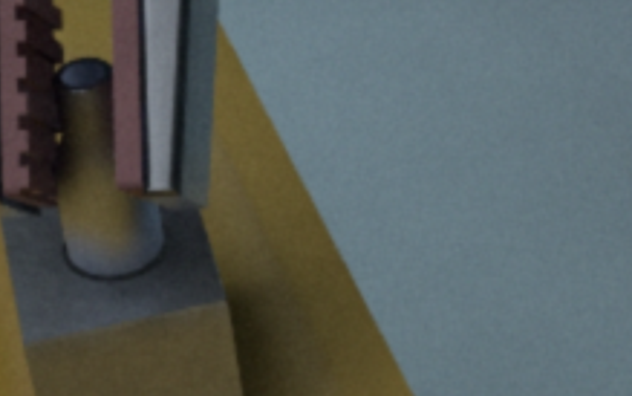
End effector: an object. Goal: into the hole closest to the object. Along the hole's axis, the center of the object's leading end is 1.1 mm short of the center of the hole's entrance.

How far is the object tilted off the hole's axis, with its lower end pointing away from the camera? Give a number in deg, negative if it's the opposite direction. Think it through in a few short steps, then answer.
Lower end at (116, 246)
20 mm back along its center line: (90, 110)
If it were straight, that would be at (89, 113)
The difference has a component of 3.1 px away from the camera
At about 5.08 px/mm, that's 3.1 / 5.08 = 0.6 mm
Its top leans asin(0.6 / 20) = 2° that way, so its lower end points toward the camera
So: -2
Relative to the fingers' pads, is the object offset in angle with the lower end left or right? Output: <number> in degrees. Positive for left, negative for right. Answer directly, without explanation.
0
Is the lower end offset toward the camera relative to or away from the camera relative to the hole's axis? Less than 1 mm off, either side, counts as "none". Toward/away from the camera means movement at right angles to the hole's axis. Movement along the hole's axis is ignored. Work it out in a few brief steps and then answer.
Lower end at (116, 246), hole at (117, 244)
Gap along the axis ≈ 1.1 mm
Pushed straight in, it lands at (117, 253)
Its miss has a component of 8.7 px toward the camera
Scale that way ≈ 5.16 px/mm
Offset = 8.7 / 5.16 = 1.7 mm
So: Toward
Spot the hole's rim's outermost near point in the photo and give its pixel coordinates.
(124, 280)
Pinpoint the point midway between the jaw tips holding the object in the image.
(89, 179)
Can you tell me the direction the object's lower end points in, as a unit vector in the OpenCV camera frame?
[0.11, 0.73, 0.68]
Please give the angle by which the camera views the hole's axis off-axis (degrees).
51°
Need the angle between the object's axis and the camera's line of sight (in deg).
53°
